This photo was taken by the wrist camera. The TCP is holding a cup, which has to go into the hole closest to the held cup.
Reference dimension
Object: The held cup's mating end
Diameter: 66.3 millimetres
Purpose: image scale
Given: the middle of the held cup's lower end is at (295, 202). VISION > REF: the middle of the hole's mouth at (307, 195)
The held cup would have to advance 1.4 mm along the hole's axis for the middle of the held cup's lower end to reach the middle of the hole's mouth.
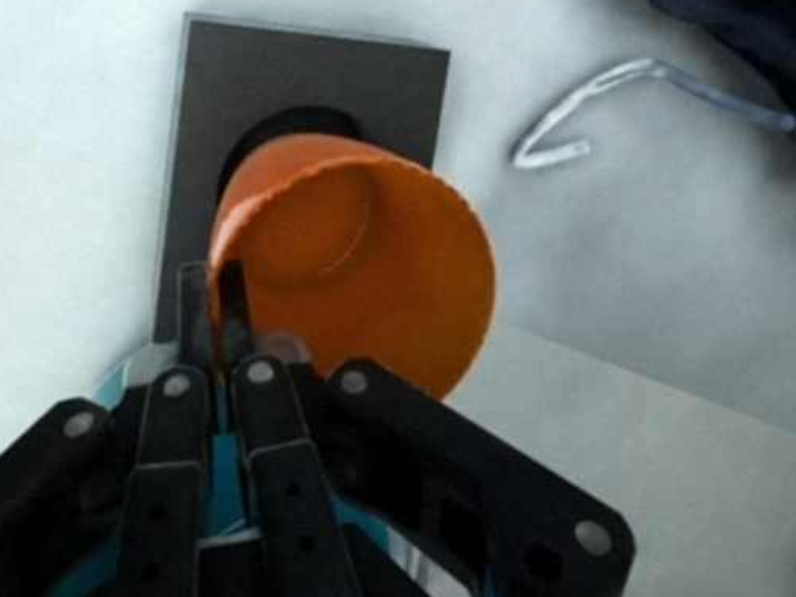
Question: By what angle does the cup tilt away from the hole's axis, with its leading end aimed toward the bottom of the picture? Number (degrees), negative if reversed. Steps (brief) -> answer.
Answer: Leading end at (295, 202)
50 mm back along its center line: (330, 259)
If it were straight, that would be at (331, 259)
The difference has a component of 0.1 px toward the top of the picture
At about 3.22 px/mm, that's 0.1 / 3.22 = 0.0 mm
Its back end leans asin(0.0 / 50) = 0° that way
Answer: 0
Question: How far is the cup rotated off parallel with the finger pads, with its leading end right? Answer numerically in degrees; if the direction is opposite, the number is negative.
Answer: -3
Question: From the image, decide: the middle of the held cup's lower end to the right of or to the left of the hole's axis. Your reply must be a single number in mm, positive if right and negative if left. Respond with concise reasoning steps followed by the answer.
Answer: Leading end at (295, 202), hole at (307, 195)
Gap along the axis ≈ 1.4 mm
Pushed straight in, it lands at (295, 200)
Its miss has a component of 12.9 px left
Scale that way ≈ 2.67 px/mm
Offset = 12.9 / 2.67 = 4.8 mm
Answer: -4.8
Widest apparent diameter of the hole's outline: 184 px
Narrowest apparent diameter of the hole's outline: 169 px
